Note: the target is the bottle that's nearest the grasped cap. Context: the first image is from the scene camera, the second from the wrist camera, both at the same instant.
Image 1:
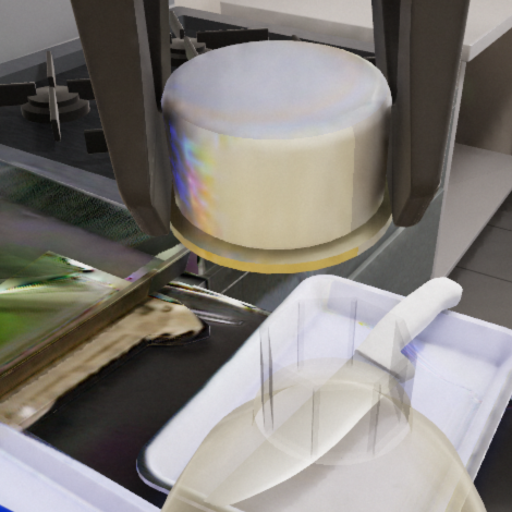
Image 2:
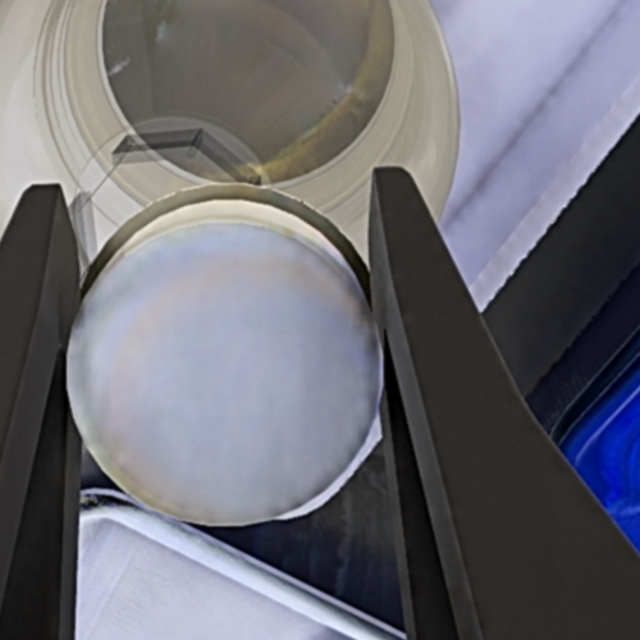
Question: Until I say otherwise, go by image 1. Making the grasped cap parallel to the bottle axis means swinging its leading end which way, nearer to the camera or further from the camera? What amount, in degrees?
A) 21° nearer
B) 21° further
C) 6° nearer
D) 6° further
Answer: C

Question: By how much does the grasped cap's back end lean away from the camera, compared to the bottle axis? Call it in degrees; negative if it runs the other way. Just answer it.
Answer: -6

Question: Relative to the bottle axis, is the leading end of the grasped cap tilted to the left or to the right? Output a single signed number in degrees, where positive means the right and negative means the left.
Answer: +1

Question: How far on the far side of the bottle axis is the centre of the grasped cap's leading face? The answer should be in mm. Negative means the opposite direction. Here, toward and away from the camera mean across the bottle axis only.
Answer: +4

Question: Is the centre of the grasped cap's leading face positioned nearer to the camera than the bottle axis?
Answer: No
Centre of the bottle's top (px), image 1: [337, 340]
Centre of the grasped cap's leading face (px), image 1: [280, 203]
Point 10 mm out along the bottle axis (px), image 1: [340, 287]
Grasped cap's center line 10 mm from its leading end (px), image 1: [278, 140]
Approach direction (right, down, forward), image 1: [-0.03, 0.79, 0.61]
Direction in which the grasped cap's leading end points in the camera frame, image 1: [-0.01, 0.72, 0.70]
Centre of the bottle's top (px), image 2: [163, 247]
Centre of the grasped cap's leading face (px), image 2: [229, 336]
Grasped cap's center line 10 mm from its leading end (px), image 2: [226, 356]
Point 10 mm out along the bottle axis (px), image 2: [154, 267]
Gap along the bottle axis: 21 mm
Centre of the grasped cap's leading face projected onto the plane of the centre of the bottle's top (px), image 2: [237, 283]
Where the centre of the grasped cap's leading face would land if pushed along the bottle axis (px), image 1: [280, 322]
